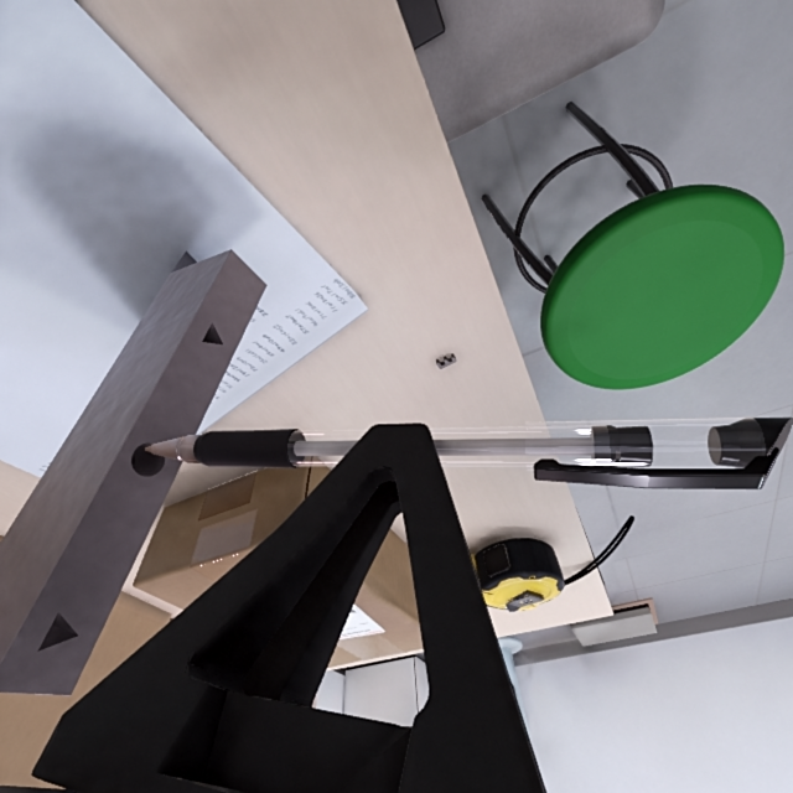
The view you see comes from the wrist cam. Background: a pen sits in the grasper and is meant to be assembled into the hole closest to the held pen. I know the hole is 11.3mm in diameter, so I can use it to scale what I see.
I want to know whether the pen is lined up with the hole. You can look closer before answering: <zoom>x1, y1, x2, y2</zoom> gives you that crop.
<zoom>30, 380, 240, 590</zoom>
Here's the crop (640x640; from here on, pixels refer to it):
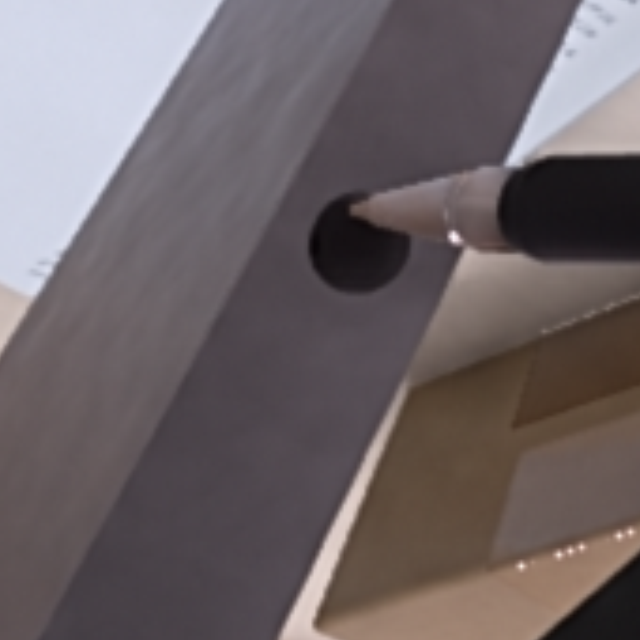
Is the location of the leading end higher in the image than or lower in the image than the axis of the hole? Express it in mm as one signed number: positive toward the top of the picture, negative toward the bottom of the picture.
3.3
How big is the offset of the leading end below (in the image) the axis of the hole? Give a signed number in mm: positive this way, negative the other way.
-3.3
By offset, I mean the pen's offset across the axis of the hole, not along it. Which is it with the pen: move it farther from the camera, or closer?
Move it farther from the camera, 7.1 mm.
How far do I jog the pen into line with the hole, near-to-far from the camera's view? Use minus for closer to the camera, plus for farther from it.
+7.1 mm
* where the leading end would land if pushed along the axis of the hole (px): (295, 212)
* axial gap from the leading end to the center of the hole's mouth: 10.9 mm
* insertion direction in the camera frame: [-0.85, 0.09, 0.52]
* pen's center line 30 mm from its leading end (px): (598, 209)
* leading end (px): (352, 210)
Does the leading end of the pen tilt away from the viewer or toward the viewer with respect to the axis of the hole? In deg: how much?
toward, 14 degrees
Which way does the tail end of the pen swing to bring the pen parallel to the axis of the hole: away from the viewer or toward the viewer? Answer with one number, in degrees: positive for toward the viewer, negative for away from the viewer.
14
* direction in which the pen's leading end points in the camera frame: [-0.95, 0.04, 0.31]
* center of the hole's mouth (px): (361, 242)
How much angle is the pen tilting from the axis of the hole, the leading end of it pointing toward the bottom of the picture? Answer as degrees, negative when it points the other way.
-1
